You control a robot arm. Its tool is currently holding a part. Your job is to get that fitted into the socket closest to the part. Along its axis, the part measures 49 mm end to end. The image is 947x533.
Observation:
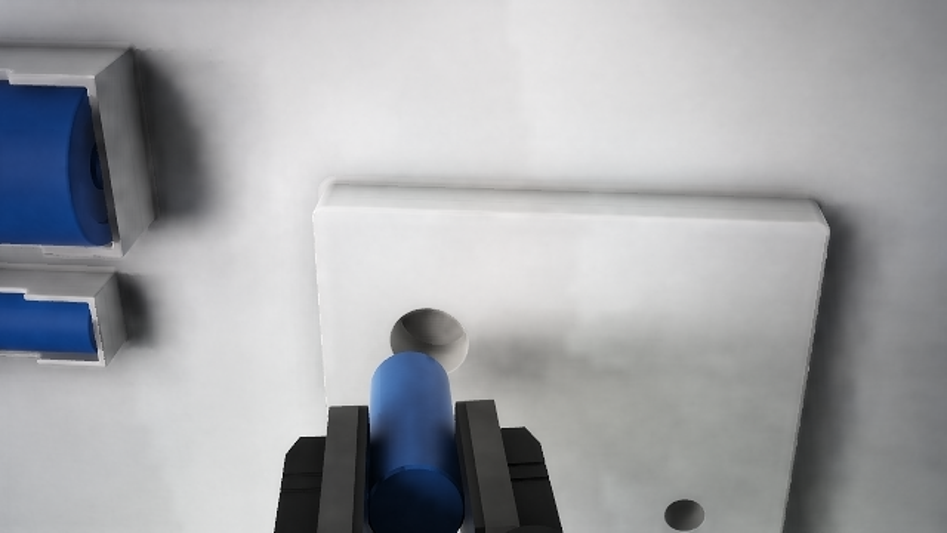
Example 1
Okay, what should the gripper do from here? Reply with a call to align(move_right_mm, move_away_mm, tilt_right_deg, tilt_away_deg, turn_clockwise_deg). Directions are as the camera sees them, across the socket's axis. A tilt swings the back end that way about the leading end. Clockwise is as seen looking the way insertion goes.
align(1.8, -0.4, -7, 11, 0)

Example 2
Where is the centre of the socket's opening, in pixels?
[429, 343]

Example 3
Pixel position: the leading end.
[410, 387]

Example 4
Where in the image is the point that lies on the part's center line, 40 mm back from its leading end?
[414, 483]

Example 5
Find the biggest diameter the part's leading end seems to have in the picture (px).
80 px

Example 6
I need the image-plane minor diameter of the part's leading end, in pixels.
73 px

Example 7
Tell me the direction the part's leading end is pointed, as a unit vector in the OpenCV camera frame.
[-0.07, -0.30, 0.95]

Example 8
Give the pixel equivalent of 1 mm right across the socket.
4.6

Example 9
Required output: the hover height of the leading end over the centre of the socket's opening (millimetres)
17.7 mm

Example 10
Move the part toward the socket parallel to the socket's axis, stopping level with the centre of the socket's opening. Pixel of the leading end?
[420, 342]

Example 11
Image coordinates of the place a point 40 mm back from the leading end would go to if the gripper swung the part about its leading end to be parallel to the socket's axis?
[379, 515]

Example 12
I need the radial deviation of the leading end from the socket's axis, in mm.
1.8 mm
